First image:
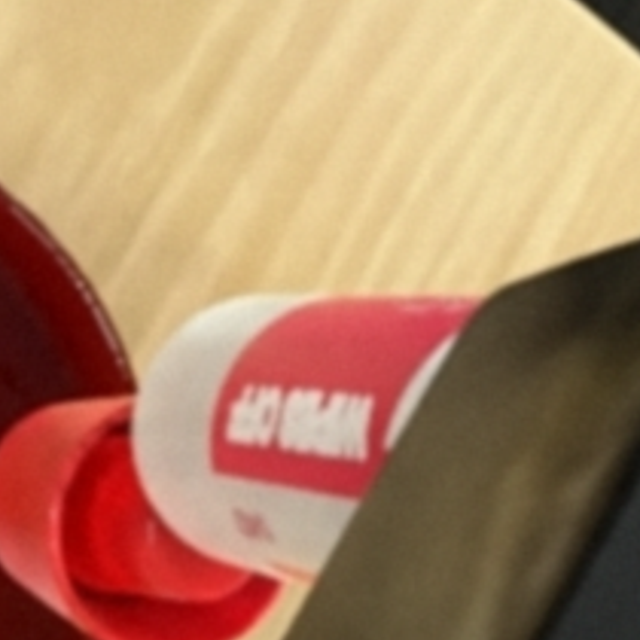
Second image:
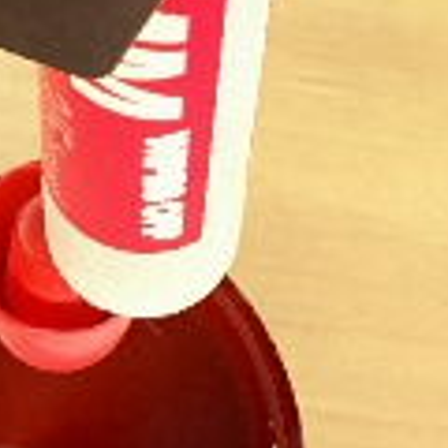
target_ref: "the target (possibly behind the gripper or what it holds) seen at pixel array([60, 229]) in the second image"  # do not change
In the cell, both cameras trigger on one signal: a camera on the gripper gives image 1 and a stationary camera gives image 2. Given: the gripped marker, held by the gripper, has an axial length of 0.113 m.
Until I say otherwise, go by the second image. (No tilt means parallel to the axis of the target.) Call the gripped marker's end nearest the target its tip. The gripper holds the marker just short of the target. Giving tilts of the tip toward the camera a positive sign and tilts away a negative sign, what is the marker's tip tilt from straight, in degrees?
+4°
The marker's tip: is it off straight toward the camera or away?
Toward, by 4°.
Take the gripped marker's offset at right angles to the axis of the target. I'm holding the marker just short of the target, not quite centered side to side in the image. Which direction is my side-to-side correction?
Leftward.
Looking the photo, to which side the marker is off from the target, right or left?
Right
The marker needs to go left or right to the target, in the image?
Left
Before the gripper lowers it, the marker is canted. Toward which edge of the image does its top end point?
Left
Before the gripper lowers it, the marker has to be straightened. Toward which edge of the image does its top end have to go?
Right
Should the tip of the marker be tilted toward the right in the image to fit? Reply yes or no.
no
